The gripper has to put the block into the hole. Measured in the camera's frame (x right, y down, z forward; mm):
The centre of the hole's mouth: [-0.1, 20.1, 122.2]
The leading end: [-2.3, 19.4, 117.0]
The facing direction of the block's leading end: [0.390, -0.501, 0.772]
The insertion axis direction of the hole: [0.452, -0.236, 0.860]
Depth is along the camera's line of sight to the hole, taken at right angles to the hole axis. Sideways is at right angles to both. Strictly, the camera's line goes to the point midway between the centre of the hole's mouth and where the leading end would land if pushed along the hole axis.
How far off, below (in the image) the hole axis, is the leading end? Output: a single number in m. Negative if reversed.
-0.0013
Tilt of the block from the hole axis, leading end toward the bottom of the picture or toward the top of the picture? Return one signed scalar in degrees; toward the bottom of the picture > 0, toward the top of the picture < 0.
-13
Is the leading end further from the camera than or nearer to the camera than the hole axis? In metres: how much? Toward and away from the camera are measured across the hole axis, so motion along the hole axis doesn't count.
Nearer, 0.0016 m
